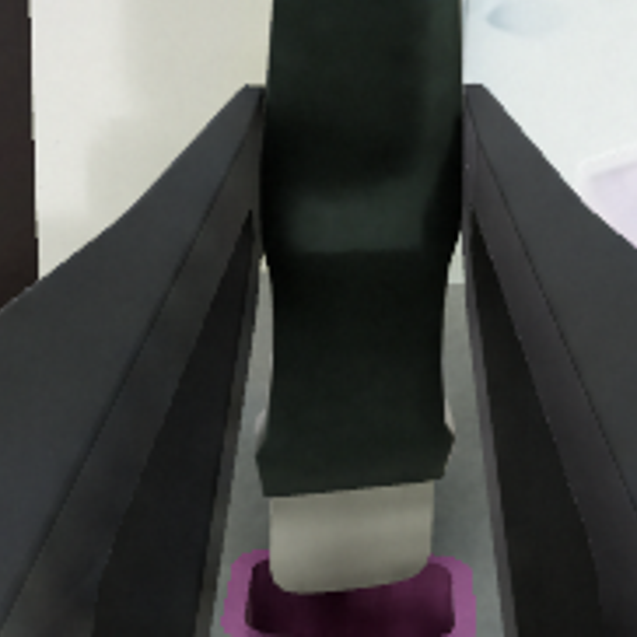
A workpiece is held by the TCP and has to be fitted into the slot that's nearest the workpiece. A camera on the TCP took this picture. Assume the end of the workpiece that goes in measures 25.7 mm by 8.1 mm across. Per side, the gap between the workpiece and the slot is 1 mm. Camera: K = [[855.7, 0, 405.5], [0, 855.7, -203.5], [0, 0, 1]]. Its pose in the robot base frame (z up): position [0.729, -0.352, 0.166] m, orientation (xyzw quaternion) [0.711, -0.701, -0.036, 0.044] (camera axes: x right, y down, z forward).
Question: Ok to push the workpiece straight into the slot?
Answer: Not yet. Roll the workpiece 8° clockwise, as seen from its tail end. Then push it straight in.
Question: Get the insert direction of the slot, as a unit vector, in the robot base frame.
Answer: [-1.00, 0.03, 0.00]
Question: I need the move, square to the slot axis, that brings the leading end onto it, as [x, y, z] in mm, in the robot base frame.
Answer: [0.0, -0.1, -0.4]
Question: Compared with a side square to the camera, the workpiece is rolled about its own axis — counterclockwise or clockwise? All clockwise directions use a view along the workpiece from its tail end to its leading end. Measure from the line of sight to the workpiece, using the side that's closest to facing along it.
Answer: counterclockwise
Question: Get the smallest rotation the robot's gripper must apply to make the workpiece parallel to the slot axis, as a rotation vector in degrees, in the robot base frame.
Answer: [0, -1, -1]
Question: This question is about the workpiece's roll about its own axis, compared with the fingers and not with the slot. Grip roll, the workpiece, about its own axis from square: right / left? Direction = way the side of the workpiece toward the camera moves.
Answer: right
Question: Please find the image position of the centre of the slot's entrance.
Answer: (351, 596)
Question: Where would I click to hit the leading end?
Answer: (350, 587)
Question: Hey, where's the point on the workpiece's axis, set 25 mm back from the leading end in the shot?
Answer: (355, 415)
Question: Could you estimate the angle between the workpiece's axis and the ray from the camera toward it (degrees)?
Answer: 41
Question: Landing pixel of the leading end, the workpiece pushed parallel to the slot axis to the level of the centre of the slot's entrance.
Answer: (350, 599)
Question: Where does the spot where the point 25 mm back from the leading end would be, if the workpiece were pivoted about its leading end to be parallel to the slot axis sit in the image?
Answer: (357, 417)
